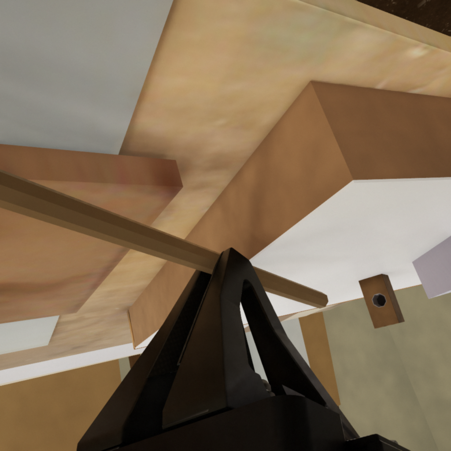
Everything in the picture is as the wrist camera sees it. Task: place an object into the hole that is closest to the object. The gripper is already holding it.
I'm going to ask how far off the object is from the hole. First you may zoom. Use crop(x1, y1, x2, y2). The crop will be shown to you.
crop(280, 260, 390, 370)
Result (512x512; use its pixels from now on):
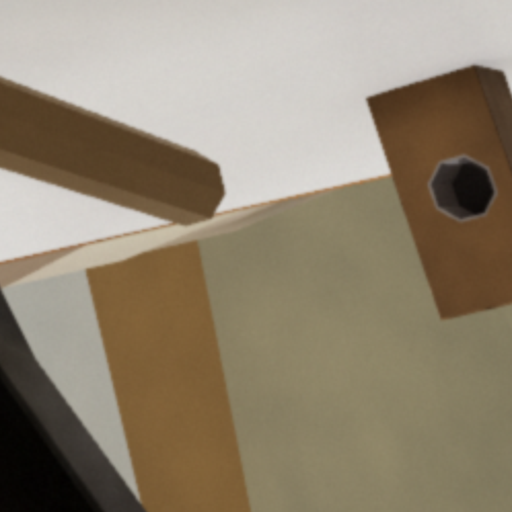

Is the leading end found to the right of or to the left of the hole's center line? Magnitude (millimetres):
left, 3.2 mm

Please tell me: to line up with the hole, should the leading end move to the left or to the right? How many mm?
right, 3.2 mm

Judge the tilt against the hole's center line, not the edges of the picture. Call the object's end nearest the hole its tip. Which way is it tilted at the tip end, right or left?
right

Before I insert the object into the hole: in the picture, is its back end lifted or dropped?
Lifted

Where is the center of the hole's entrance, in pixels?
(462, 188)

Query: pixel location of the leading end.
(190, 188)

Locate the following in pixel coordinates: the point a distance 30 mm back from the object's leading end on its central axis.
(64, 144)

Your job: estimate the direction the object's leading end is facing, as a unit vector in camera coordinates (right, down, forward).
[0.63, 0.30, 0.72]

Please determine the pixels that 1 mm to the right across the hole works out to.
6.0

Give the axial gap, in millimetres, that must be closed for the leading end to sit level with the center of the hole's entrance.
Hard to tell from nearly end-on: about 116 to 152 mm. A side view would settle it.

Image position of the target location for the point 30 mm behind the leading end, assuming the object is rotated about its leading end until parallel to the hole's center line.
(91, 189)

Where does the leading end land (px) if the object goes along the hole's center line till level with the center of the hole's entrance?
(443, 185)
